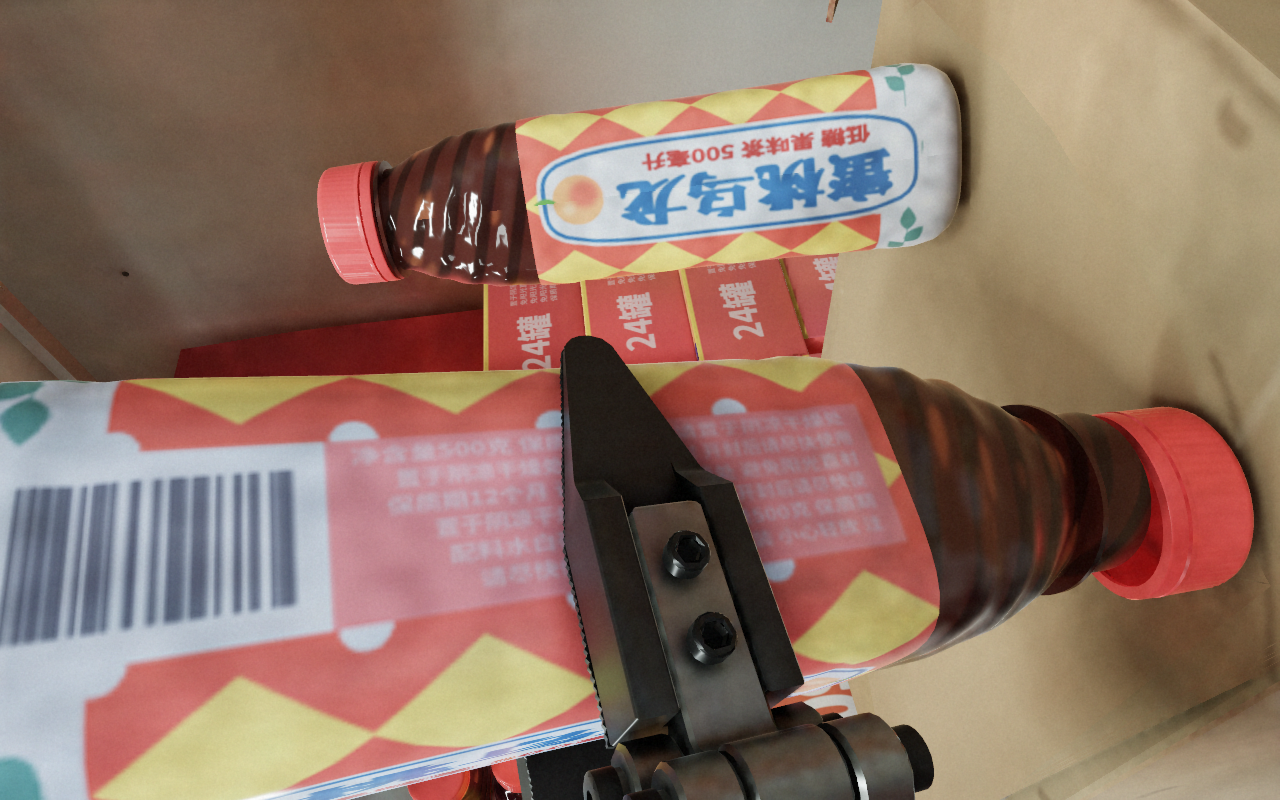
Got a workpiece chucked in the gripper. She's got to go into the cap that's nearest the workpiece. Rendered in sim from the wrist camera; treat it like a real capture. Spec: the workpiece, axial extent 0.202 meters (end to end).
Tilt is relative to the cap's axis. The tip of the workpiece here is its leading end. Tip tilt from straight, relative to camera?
18° away from the camera.
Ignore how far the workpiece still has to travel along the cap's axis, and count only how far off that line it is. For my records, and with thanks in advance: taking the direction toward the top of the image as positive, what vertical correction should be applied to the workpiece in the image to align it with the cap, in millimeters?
-4.0 mm
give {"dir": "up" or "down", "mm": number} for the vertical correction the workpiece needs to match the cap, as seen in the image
{"dir": "down", "mm": 4.0}
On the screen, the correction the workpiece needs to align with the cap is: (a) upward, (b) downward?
(b) downward
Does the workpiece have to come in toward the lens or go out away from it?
out
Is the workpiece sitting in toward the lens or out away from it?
in
